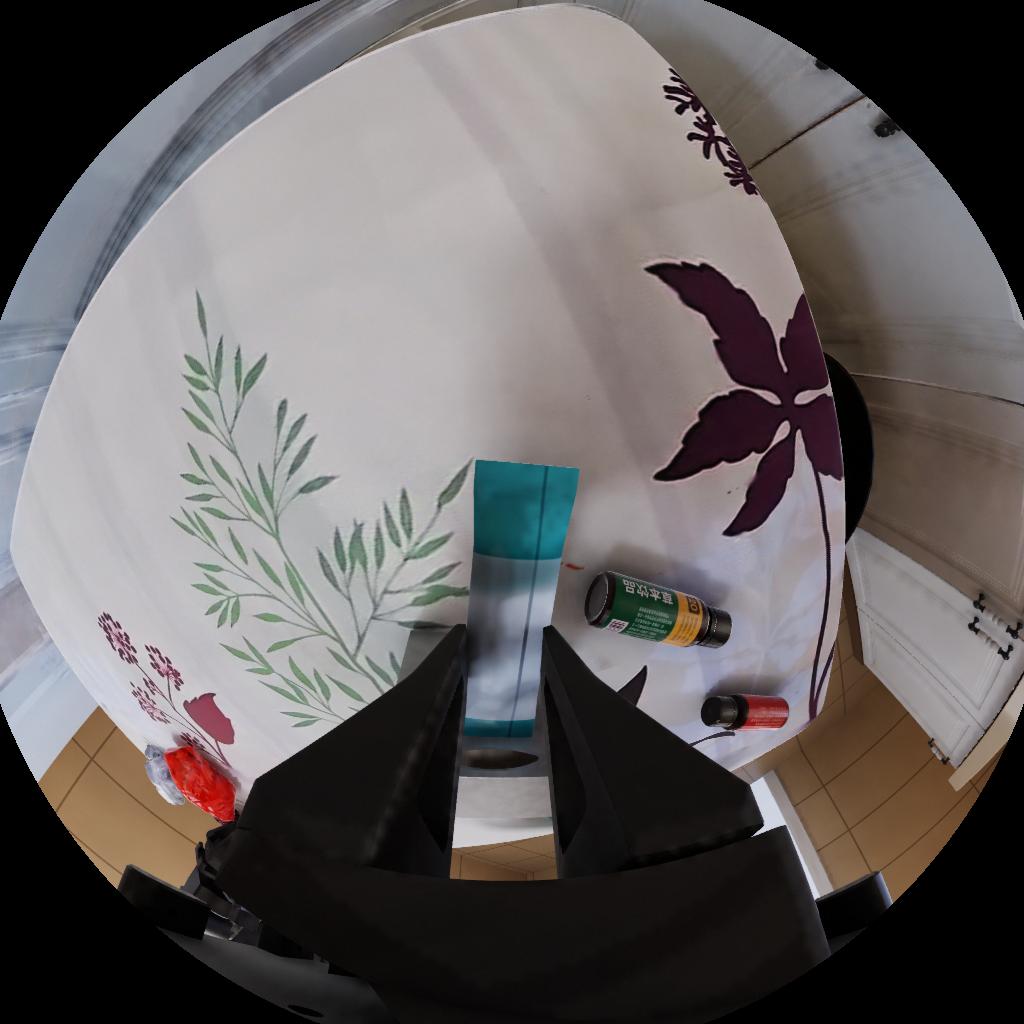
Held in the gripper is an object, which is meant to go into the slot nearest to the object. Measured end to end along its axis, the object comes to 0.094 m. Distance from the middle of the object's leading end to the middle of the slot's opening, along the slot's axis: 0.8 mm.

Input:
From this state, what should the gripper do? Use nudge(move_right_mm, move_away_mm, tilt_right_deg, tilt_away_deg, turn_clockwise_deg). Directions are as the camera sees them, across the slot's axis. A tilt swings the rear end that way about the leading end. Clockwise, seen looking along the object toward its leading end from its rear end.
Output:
nudge(-0.2, -9.5, -2, -4, 0)
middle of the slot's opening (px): [493, 759]
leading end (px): [495, 736]
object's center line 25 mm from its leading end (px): [502, 686]
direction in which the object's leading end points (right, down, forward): [-0.10, 0.96, 0.27]
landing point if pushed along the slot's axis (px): [495, 737]
